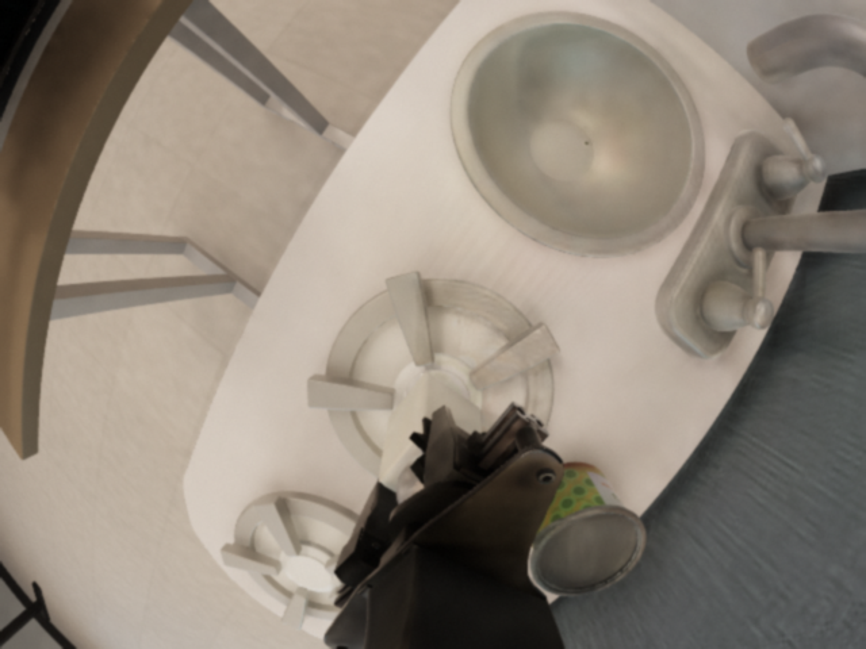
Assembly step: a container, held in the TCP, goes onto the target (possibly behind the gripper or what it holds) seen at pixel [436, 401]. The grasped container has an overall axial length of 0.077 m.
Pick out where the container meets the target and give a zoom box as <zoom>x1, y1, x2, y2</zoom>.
<zoom>340, 330, 510, 500</zoom>
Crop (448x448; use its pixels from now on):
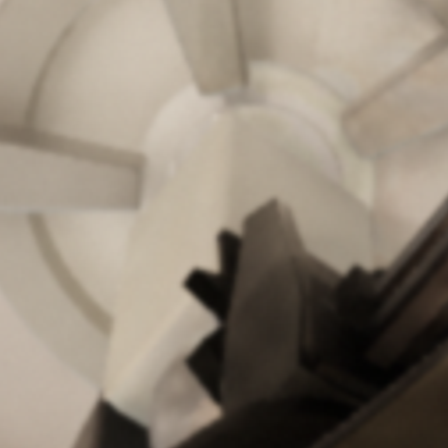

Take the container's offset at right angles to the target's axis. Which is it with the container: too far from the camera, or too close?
Too far from the camera, 2.4 mm.

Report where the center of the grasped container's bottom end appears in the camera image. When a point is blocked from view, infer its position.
(246, 225)

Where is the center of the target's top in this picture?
(254, 188)

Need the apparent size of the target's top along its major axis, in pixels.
175

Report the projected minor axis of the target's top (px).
163

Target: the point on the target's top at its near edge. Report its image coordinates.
(270, 105)

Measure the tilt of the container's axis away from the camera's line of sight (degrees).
25

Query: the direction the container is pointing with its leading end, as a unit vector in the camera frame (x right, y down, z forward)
[0.02, -0.21, 0.98]

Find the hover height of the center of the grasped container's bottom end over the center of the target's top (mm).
14.8

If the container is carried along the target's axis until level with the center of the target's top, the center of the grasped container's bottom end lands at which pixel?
(251, 199)
